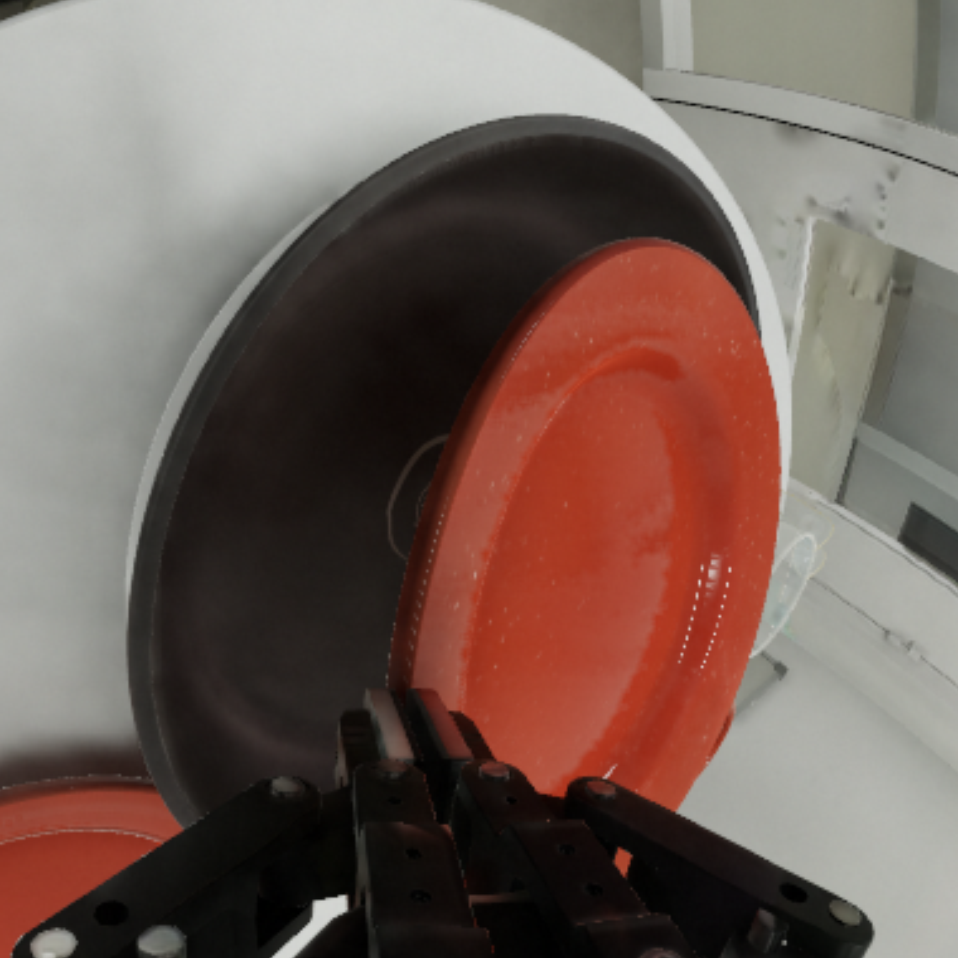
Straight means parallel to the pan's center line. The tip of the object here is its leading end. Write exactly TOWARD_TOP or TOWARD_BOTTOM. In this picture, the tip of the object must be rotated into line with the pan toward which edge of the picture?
TOWARD_TOP

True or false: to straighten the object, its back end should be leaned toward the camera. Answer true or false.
false

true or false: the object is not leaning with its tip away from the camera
false

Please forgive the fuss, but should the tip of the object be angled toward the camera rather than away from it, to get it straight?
Yes

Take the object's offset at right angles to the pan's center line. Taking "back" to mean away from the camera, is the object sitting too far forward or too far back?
too far back
